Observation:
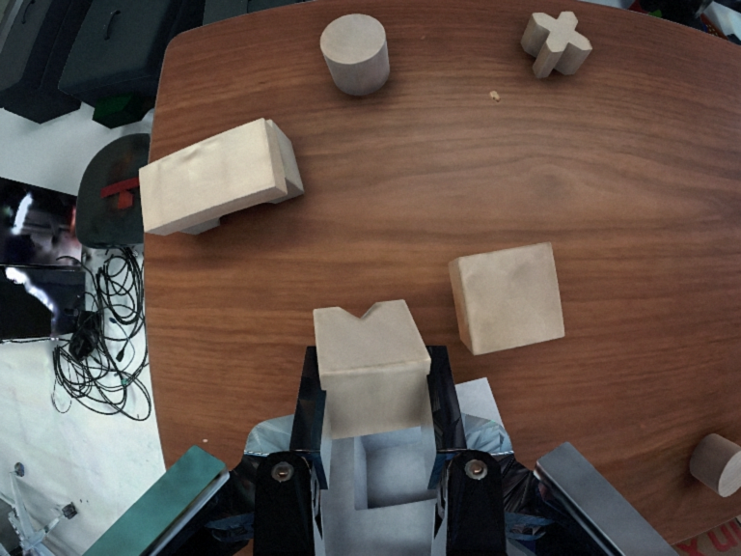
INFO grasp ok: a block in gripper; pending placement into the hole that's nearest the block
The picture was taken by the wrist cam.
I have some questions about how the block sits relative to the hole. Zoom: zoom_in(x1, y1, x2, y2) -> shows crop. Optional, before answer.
zoom_in(230, 286, 500, 556)
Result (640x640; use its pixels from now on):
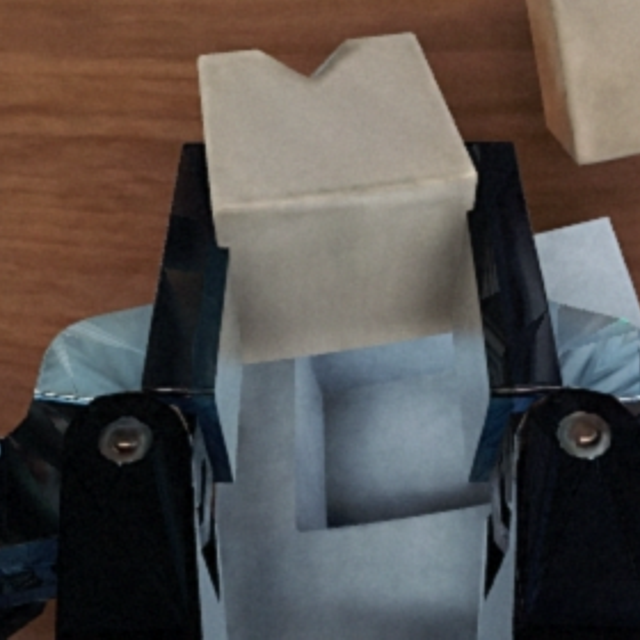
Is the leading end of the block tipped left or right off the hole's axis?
left
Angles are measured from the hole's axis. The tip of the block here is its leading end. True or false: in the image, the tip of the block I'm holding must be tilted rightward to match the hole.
True
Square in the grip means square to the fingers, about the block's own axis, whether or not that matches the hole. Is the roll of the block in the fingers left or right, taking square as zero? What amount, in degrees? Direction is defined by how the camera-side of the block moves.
10.5° right
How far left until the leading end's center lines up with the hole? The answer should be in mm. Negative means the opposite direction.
-4
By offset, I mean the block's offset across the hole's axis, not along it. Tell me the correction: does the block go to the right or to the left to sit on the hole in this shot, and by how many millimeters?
To the right, 4 millimeters
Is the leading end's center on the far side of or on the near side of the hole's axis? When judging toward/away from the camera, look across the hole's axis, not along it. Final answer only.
far side
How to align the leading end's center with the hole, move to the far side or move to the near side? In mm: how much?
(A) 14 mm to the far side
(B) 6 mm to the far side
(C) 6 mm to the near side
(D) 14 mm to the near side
D
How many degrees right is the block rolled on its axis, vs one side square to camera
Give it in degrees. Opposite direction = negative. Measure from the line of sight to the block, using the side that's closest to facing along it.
9.3
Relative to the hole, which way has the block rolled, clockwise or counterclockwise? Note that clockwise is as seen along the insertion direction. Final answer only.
counterclockwise
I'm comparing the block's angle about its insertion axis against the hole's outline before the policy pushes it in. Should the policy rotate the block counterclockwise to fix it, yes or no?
No.
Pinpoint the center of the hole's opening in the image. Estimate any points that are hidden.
x=411, y=410
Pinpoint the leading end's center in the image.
x=328, y=270
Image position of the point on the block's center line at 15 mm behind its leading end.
x=327, y=195
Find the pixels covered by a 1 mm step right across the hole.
6.9
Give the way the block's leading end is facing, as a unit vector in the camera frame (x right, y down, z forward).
[0.01, 0.86, 0.51]
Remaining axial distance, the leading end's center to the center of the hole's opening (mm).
21 mm
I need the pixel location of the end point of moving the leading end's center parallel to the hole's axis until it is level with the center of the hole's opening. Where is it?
x=362, y=352
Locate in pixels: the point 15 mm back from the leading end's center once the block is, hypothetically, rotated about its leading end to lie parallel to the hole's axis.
x=299, y=198
